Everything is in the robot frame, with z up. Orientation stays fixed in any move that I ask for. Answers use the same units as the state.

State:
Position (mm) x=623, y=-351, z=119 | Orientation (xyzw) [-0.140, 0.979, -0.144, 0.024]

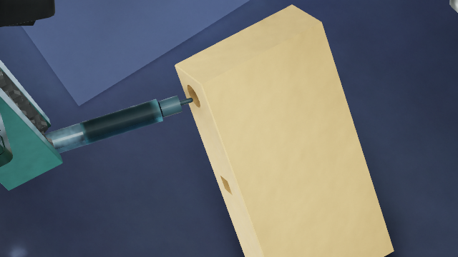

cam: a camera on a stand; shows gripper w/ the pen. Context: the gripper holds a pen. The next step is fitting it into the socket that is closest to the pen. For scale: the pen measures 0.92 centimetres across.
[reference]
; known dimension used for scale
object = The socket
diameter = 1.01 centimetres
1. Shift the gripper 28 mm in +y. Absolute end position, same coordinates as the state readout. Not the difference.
x=623, y=-323, z=119
